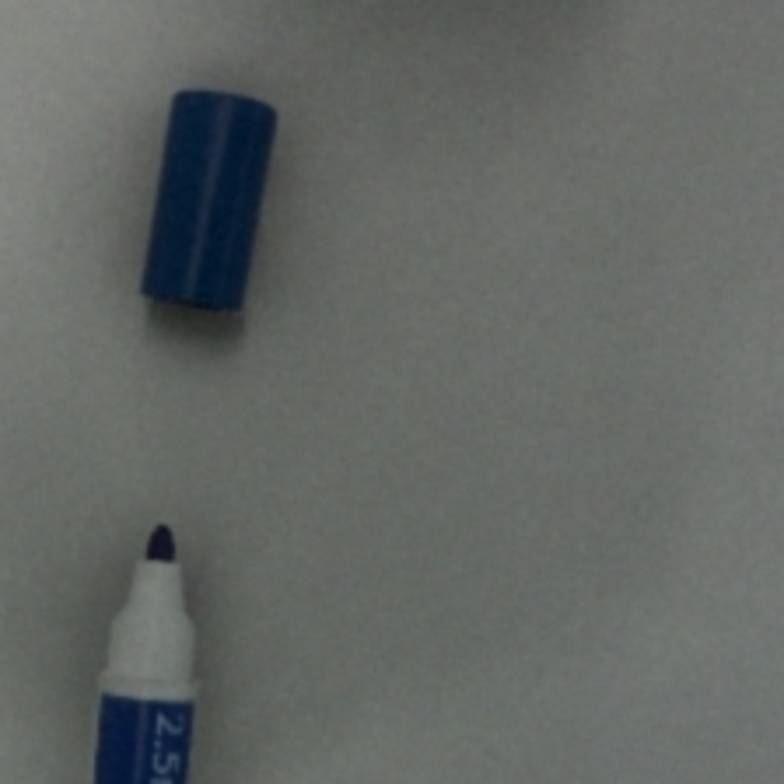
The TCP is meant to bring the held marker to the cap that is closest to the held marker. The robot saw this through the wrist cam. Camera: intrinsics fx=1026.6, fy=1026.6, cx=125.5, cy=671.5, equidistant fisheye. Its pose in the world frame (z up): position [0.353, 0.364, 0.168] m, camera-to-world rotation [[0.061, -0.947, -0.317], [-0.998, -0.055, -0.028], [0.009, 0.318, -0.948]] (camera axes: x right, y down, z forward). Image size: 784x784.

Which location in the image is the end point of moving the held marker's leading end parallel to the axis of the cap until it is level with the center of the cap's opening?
(202, 306)
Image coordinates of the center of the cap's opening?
(190, 304)
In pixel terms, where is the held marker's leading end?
(163, 524)
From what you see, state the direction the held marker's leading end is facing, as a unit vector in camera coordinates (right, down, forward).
[0.09, -0.99, -0.07]
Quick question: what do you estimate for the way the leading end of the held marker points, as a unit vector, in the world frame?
[0.97, -0.03, -0.24]
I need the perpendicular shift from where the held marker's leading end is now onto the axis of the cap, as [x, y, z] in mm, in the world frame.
[0.2, 1.8, -0.6]
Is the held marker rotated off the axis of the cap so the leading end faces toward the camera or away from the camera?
away
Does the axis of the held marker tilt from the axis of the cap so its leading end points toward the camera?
no
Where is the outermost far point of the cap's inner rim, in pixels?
(190, 306)
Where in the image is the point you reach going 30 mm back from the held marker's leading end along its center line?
(145, 714)
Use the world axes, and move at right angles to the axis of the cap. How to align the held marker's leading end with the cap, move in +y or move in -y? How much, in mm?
+y, 1.8 mm
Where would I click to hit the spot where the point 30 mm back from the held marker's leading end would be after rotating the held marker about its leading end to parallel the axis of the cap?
(131, 701)
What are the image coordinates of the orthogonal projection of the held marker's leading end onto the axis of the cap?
(152, 521)
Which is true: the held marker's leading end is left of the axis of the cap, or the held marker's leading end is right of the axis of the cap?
right
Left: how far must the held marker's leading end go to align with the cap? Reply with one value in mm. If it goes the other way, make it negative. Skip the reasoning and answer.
1.8
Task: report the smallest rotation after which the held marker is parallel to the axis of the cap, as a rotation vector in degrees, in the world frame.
[-2, -14, -4]
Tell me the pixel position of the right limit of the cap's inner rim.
(235, 312)
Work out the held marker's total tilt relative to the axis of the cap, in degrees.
15°
